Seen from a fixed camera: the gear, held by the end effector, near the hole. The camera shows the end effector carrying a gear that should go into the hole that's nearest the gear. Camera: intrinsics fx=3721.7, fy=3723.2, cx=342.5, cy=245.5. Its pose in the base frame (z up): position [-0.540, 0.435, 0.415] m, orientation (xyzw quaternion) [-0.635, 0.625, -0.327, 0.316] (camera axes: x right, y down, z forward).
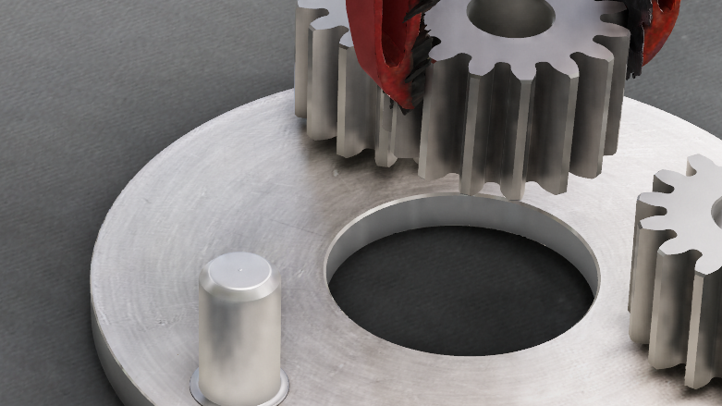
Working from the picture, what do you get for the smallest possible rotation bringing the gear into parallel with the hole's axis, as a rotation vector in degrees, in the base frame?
[-2, 1, 0]

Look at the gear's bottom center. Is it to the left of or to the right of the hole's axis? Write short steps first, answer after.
Bottom at (500,132), hole at (462,271)
Gap along the axis ≈ 33.5 mm
Pushed straight in, it lands at (492,282)
Its miss has a component of 30.3 px to the right
Scale that way ≈ 5.41 px/mm
Offset = 30.3 / 5.41 = 5.6 mm
Answer: right

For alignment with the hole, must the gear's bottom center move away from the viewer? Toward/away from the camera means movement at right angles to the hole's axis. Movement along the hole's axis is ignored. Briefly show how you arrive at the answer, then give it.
Bottom at (500,132), hole at (462,271)
Gap along the axis ≈ 33.5 mm
Pushed straight in, it lands at (492,282)
Its miss has a component of 9.5 px toward the viewer
Scale that way ≈ 3.2 px/mm
Offset = 9.5 / 3.2 = 3.0 mm
Answer: yes

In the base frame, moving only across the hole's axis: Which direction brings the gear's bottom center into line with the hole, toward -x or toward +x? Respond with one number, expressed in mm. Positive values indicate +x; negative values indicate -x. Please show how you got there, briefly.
Move to the right ≈ -5.6 mm, along [-0.05, -1.00, 0.00]
Move away from the viewer ≈ 3.0 mm, along [1.00, -0.05, 0.00]
x: -5.6 × -0.05 + 3.0 × 1.0 = 3.3 mm
Answer: 3.3

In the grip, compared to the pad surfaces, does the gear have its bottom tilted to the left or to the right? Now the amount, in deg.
0°

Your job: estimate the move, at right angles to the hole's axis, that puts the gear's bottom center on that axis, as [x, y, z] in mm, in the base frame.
[3.3, 5.4, 0.0]

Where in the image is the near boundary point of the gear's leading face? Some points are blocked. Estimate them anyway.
(497,201)

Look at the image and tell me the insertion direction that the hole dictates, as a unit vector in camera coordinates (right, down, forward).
[-0.02, 0.81, 0.59]

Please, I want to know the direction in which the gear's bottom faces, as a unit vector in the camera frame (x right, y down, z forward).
[-0.05, 0.80, 0.59]

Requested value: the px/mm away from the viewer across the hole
3.2

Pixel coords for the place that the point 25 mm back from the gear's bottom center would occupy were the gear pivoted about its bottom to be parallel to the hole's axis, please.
(506,14)
